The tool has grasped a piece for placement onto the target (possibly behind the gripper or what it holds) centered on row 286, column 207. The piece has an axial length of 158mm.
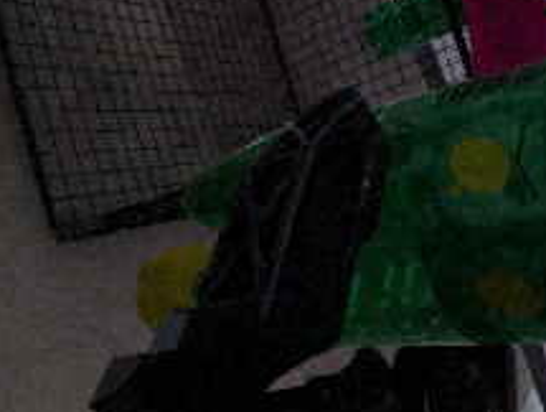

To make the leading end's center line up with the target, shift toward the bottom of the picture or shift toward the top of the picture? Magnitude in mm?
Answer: 8.3 mm down
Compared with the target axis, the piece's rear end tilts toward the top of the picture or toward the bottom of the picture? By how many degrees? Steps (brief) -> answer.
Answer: Leading end at [242, 246]
50 mm back along its center line: [396, 223]
If it were straight, that would be at [393, 199]
The difference has a component of 24.5 px toward the bottom of the picture
At about 4.14 px/mm, that's 24.5 / 4.14 = 5.9 mm
Its rear end leans asin(5.9 / 50) = 7° that way, so its leading end points toward the top of the picture
Final answer: 7 deg down
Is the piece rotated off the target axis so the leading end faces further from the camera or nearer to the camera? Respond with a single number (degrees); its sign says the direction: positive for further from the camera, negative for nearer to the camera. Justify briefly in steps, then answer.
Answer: Leading end at [242, 246]
50 mm back along its center line: [396, 223]
If it were straight, that would be at [393, 199]
The difference has a component of 2.8 px nearer to the camera
At about 1.88 px/mm, that's 2.8 / 1.88 = 1.5 mm
Its rear end leans asin(1.5 / 50) = 2° that way, so its leading end points further from the camera
Final answer: +2
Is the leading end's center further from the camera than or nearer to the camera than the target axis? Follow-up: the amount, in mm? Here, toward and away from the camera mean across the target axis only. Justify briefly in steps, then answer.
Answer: Leading end at [242, 246], target at [207, 286]
Gap along the axis ≈ 27.2 mm
Pushed straight on, it lands at [176, 267]
Its miss has a component of 24.5 px nearer to the camera
Scale that way ≈ 2.28 px/mm
Offset = 24.5 / 2.28 = 10.7 mm
Final answer: 10.7 mm nearer
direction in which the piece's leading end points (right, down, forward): [-0.80, 0.16, 0.58]
